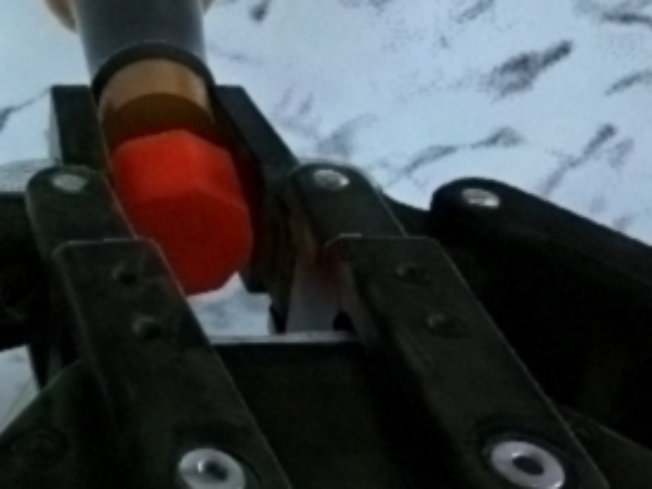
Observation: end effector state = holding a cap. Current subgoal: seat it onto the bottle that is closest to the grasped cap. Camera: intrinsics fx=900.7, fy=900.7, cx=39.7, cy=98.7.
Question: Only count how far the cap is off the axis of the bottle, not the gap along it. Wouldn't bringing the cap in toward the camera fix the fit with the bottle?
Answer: Yes
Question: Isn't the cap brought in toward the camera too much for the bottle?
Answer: No
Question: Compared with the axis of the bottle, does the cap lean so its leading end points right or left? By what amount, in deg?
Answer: 6° left
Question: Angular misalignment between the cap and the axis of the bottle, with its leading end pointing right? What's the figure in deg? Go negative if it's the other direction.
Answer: -6
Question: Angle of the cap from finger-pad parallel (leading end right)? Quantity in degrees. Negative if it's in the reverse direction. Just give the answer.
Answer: 0
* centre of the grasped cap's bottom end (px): x=163, y=189
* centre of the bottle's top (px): x=159, y=142
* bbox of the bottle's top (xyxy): [102, 93, 217, 188]
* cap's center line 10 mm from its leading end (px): x=175, y=229
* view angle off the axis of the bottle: 33°
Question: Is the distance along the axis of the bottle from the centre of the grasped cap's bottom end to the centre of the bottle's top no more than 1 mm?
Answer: no
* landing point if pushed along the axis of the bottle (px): x=158, y=153
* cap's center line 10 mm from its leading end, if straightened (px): x=169, y=227
